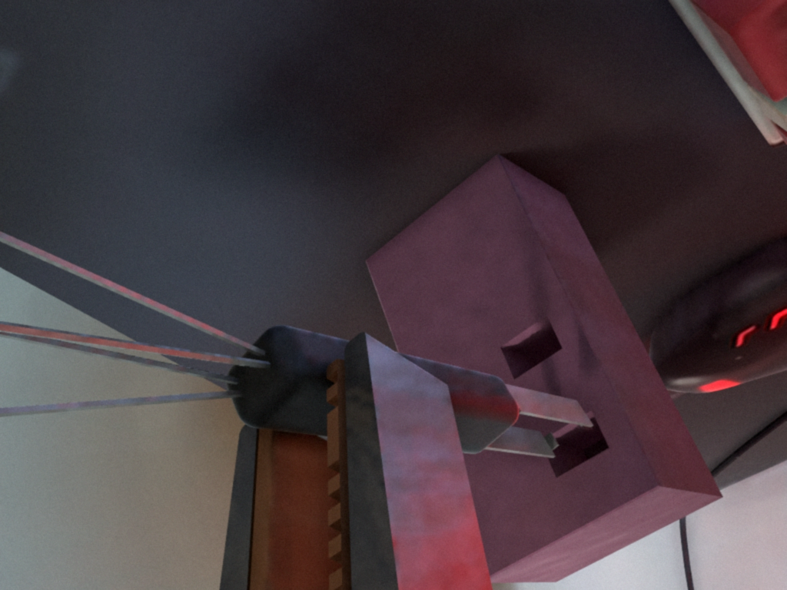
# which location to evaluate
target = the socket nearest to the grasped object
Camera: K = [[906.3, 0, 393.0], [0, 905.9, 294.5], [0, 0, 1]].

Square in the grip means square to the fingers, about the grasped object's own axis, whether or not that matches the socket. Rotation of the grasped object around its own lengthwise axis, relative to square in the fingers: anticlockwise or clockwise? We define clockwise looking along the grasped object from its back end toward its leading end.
Anticlockwise

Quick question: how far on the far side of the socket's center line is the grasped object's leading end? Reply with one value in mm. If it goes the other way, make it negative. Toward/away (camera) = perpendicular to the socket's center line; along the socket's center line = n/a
-0.2

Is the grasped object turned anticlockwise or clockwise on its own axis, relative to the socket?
Anticlockwise

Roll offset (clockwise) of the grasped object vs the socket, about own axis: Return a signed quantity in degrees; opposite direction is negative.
-8
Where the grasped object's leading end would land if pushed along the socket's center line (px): (577, 432)
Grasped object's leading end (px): (566, 429)

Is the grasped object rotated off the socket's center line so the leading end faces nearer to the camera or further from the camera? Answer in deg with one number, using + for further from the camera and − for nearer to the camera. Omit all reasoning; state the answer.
1

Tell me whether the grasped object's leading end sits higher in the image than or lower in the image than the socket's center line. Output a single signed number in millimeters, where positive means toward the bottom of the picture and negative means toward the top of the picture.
-2.5

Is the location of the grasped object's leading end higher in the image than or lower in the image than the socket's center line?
Higher
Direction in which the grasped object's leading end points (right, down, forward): [0.63, 0.20, 0.75]
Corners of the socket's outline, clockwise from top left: (540, 441), (591, 410), (609, 447), (556, 478)
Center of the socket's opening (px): (573, 444)

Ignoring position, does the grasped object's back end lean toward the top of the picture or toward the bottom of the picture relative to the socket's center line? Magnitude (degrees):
Down, 2°

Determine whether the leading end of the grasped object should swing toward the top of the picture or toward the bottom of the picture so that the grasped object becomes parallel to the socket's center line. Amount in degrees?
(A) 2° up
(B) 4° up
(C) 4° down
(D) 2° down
D
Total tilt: 2°
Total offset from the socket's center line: 2.5 mm
